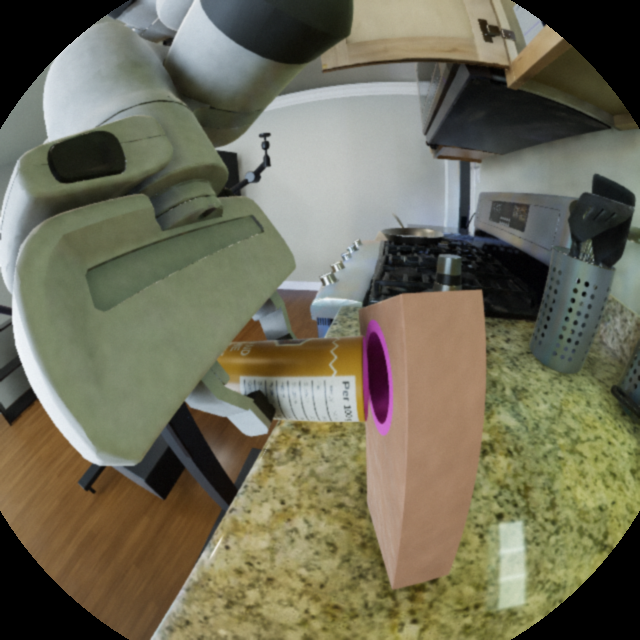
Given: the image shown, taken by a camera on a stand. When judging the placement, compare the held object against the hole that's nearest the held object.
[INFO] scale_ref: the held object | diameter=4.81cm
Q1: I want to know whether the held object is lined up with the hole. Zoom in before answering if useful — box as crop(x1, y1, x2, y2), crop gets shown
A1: crop(170, 220, 460, 510)
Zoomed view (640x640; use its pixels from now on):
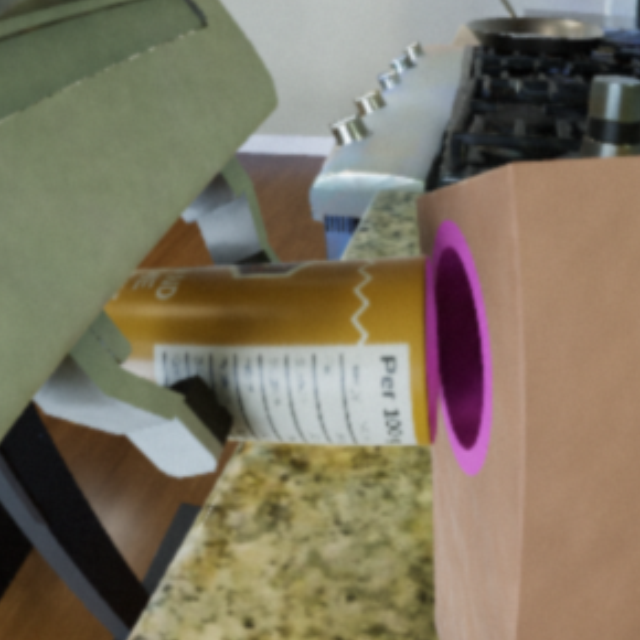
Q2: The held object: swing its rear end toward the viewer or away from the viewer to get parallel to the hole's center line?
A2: toward
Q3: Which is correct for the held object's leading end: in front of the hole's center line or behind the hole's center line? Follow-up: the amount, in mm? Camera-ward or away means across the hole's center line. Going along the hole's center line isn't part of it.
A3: Can't tell exactly from this view: probably between 9.0 mm in front and 2.0 mm behind. I'd look again from closer, or from another side.
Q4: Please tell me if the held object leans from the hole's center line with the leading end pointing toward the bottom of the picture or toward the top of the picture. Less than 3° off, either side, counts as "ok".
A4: down
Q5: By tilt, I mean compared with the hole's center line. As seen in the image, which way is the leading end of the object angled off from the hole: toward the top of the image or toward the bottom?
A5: bottom
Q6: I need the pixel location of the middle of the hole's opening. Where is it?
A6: (455, 348)
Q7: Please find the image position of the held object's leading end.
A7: (432, 350)
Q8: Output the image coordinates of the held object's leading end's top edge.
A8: (429, 255)
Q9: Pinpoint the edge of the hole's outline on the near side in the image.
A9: (481, 345)
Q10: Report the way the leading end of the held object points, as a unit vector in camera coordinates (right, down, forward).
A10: [0.97, -0.07, -0.23]
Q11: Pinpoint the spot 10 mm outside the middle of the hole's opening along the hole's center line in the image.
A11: (416, 352)
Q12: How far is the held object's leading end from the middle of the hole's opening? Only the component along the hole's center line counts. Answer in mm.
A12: 5.7 mm
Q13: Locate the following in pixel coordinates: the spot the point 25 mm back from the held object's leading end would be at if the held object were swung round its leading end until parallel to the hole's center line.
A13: (333, 359)
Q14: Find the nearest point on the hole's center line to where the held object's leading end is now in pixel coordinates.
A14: (433, 350)
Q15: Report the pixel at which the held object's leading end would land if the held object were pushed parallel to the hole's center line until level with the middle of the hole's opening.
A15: (455, 347)
